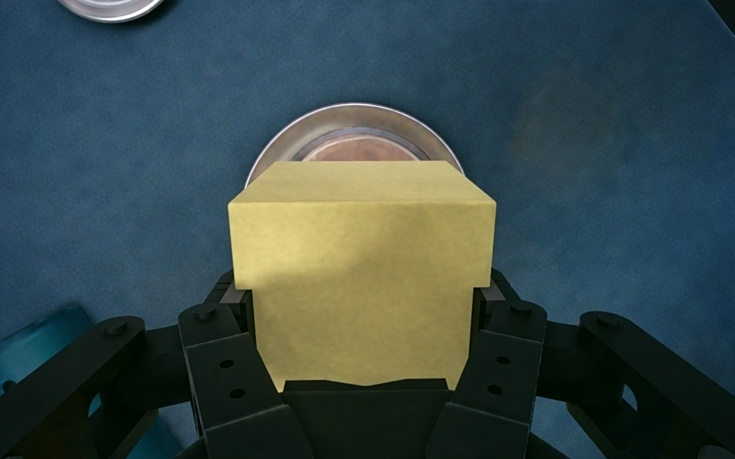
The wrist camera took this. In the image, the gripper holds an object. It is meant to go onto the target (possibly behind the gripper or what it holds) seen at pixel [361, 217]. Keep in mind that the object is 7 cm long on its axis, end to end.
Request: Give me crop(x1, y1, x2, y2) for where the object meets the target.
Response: crop(140, 30, 510, 400)
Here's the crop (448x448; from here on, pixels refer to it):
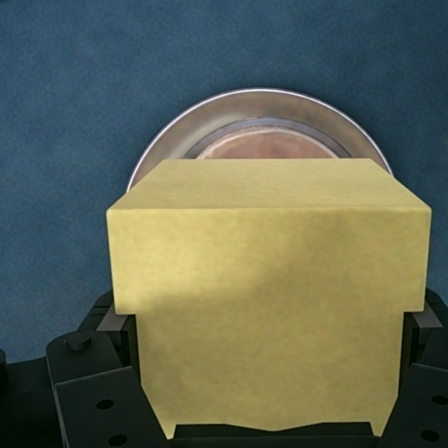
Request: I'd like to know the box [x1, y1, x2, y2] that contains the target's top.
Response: [157, 115, 377, 335]
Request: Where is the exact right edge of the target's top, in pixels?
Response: (378, 226)
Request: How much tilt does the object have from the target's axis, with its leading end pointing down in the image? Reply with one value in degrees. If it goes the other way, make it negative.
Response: -14
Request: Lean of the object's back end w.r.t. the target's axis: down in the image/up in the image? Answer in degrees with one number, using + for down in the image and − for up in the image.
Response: 14
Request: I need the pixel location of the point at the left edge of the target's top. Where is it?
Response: (157, 226)
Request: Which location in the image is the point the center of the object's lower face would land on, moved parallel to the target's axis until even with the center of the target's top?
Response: (268, 255)
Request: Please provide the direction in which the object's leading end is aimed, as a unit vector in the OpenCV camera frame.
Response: [-0.02, -0.29, 0.96]
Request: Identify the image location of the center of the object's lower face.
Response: (267, 258)
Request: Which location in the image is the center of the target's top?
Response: (267, 226)
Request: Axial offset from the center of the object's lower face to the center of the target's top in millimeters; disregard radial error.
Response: Can't tell exactly when looking along the axis: about 4 to 27 mm. A look from the side would help.
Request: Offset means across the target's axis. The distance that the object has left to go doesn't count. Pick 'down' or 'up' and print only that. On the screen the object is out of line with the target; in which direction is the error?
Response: down
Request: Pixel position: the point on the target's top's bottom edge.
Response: (268, 335)
